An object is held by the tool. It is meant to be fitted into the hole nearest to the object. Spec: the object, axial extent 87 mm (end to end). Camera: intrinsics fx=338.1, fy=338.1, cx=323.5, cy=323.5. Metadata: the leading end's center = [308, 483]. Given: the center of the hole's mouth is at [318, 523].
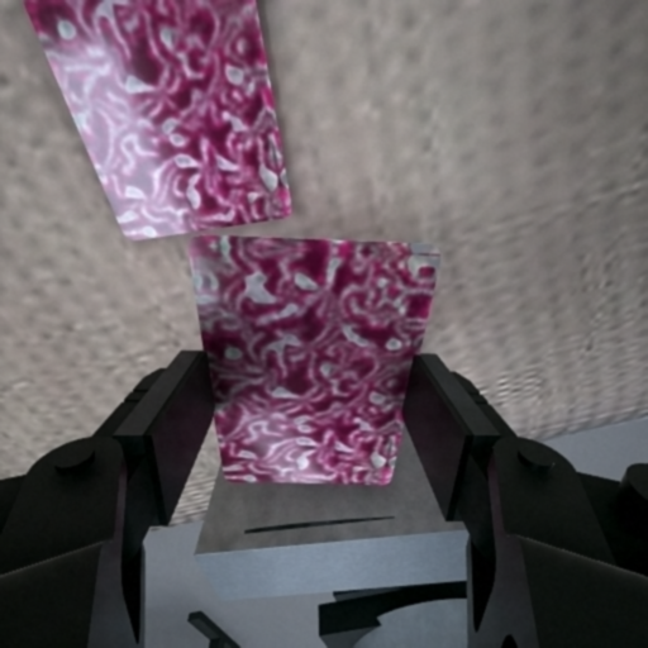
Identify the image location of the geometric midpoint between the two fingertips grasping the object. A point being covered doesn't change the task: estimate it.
[310, 386]
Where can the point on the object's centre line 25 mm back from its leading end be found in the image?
[309, 433]
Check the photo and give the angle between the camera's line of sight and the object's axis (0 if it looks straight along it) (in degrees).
35
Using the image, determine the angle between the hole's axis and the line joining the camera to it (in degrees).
31
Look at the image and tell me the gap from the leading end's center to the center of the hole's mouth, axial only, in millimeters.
24.9
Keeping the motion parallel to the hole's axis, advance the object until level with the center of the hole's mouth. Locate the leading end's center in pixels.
[318, 522]
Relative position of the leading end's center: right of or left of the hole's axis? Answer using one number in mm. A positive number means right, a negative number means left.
0.0
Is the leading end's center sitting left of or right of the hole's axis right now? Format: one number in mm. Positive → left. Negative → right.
0.0
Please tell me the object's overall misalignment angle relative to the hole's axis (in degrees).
11
